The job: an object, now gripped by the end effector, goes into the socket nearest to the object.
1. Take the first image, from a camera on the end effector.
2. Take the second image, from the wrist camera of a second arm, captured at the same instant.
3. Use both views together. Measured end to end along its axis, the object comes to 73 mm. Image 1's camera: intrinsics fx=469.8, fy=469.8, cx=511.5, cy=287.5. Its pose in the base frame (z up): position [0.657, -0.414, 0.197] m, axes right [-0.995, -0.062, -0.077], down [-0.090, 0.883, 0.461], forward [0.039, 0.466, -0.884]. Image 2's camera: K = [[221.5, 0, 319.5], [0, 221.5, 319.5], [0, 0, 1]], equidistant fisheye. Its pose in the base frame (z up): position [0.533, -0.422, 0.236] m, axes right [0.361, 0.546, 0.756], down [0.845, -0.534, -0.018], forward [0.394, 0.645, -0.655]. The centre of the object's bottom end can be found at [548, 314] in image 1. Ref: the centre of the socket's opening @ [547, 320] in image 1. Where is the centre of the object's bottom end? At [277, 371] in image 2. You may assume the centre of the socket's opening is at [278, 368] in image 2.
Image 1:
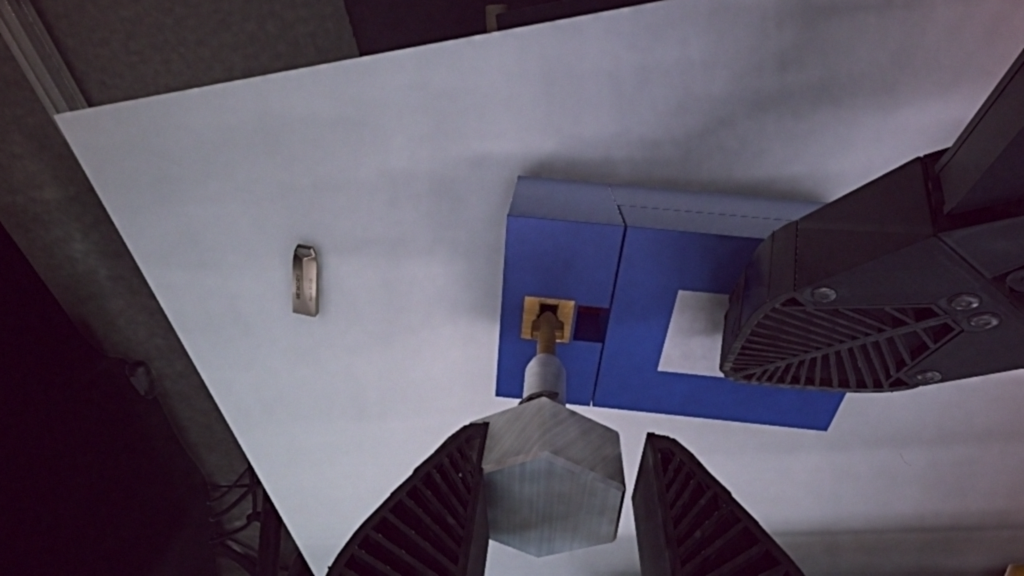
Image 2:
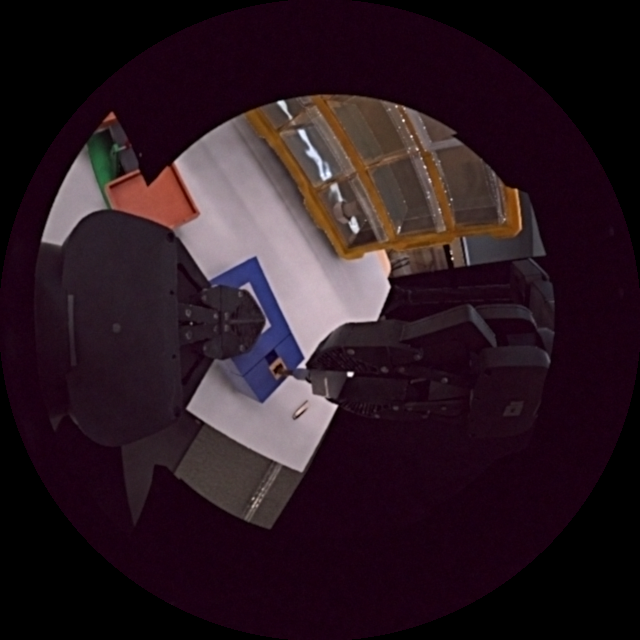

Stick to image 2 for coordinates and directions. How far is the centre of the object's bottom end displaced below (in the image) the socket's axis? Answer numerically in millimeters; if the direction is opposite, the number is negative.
3
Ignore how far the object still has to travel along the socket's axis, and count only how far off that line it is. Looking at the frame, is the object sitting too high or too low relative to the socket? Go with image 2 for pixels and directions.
Too low
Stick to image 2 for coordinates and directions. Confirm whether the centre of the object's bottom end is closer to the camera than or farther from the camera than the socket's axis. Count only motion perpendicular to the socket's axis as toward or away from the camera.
closer
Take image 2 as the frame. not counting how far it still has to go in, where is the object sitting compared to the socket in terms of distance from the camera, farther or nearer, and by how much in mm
nearer, 2 mm
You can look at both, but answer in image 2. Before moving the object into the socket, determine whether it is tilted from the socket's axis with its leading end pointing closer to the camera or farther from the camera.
closer
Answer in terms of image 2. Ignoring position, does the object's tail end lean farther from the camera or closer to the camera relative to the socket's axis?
farther
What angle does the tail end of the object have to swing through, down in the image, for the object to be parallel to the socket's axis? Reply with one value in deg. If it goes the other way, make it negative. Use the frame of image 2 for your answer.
5
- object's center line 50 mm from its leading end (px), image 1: [543, 429]
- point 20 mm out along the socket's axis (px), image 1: [546, 352]
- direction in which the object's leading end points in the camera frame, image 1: [0.09, -0.56, 0.83]
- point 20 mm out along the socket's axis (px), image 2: [290, 371]
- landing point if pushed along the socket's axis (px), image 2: [276, 371]
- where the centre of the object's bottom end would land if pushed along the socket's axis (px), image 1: [548, 310]
